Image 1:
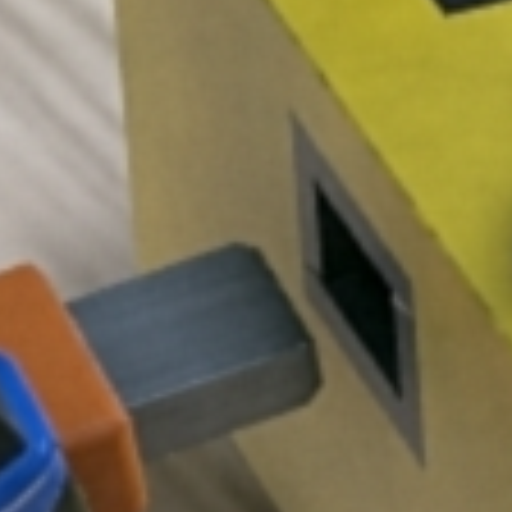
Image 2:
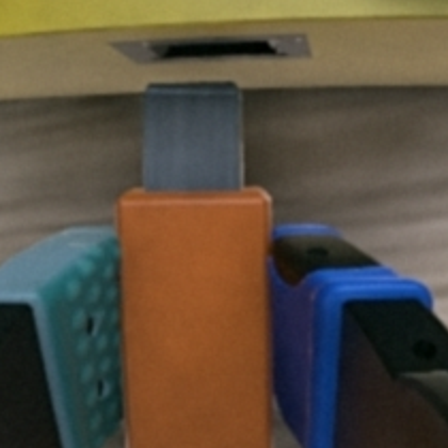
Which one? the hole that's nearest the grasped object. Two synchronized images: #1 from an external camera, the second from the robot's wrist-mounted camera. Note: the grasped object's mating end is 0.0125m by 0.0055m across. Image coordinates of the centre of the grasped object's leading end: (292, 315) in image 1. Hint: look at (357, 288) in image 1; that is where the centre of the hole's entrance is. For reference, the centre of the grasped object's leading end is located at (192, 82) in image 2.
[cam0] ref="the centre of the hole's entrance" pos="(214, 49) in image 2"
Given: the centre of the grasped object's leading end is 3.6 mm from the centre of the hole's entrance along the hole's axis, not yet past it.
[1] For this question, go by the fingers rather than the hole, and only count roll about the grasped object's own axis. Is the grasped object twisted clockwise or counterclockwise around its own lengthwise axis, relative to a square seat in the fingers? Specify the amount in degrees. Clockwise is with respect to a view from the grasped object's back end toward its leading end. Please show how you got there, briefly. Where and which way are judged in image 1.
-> Across its leading end, its midline runs from (286, 284) to (298, 346)
Square in the fingers, that would run from (286, 285) to (298, 346)
So it's rolled about 2° counterclockwise
Final answer: counterclockwise, 2 degrees
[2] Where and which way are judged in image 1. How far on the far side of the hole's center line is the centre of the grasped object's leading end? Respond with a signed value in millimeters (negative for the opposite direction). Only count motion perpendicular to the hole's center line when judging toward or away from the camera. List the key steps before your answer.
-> Image 1: leading end at (292, 315), hole at (357, 288)
Image 2: leading end at (192, 82), hole at (214, 49)
Let g be the gap along the axis, d the offset away from image 1's camera, and s the offset downward in image 1
s ≈ 0.7 mm
In image 1 it looks 4.6 mm out along the axis: 0.97 g + 0.25 d = 4.6
In image 2 it looks -2.9 mm across the axis (right is positive): -0.73 d + 0.69 s = -2.9
Solving: g = 3.5 mm, d = 4.6 mm
Final answer: +4.6
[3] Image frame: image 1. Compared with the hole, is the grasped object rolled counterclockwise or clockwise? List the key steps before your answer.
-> Across its leading end, its midline runs from (286, 284) to (298, 346)
Matched to the hole, that would run from (284, 282) to (300, 349)
So it's rolled about 6° clockwise
Final answer: clockwise
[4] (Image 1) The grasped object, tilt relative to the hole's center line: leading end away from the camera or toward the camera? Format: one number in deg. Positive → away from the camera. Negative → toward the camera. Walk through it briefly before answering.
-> Leading end at (292, 315)
10 mm back along its center line: (152, 365)
If it were straight, that would be at (150, 351)
The difference has a component of 2.9 px away from the camera
At about 3.56 px/mm, that's 2.9 / 3.56 = 0.8 mm
Its back end leans asin(0.8 / 10) = 5° that way, so its leading end points toward the camera
Final answer: -5
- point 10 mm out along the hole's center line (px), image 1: (215, 324)
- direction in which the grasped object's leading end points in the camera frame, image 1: [0.93, -0.33, 0.16]
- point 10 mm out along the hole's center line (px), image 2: (214, 128)
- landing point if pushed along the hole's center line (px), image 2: (192, 55)
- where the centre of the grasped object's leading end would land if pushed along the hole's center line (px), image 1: (343, 303)
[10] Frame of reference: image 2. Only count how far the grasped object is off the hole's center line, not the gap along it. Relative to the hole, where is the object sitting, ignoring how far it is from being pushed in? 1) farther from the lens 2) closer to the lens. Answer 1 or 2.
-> 1
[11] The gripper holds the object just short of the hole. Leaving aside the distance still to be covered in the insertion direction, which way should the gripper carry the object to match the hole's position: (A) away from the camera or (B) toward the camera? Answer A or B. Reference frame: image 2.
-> B
